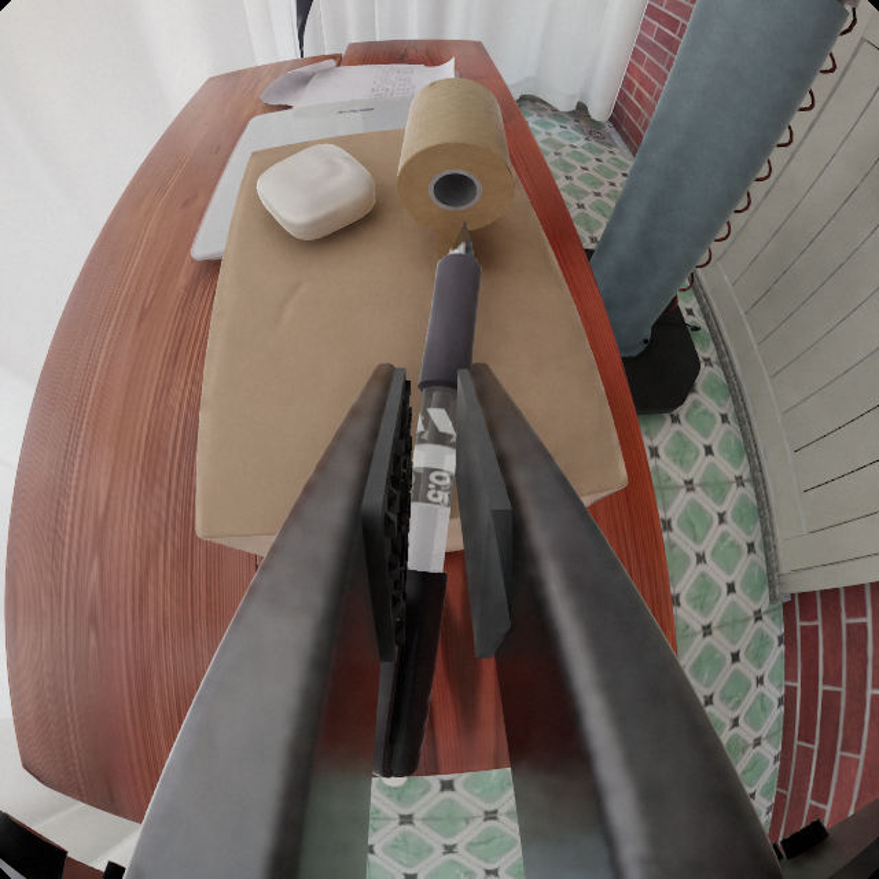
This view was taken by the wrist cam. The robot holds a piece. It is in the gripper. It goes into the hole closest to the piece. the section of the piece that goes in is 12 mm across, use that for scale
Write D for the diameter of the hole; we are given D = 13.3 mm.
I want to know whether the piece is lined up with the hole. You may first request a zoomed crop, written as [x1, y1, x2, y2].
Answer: [360, 70, 590, 300]
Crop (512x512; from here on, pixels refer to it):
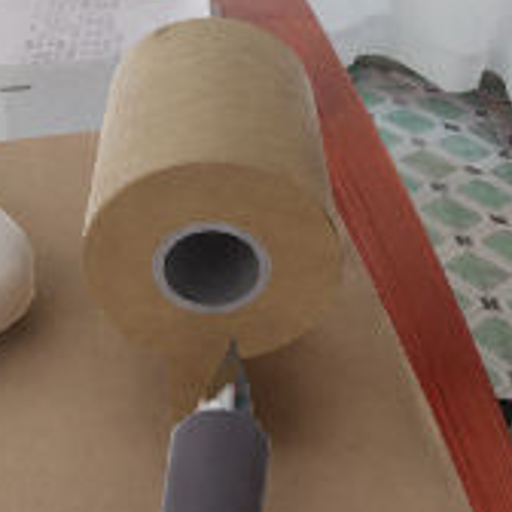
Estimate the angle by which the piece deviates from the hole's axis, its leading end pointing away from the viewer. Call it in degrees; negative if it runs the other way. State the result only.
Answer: -6
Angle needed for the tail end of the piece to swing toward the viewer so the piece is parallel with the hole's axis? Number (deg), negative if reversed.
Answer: 6
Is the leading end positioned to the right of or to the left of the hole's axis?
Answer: right
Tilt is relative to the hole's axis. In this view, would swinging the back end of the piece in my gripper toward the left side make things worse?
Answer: Yes
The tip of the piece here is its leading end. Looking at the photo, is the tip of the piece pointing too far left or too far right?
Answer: It's pointing too far right.
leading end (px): (234, 341)
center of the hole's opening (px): (211, 269)
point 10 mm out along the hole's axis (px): (211, 312)
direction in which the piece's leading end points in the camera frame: [0.12, -0.96, 0.24]
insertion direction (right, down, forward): [0.02, -0.94, 0.35]
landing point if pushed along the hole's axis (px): (232, 279)
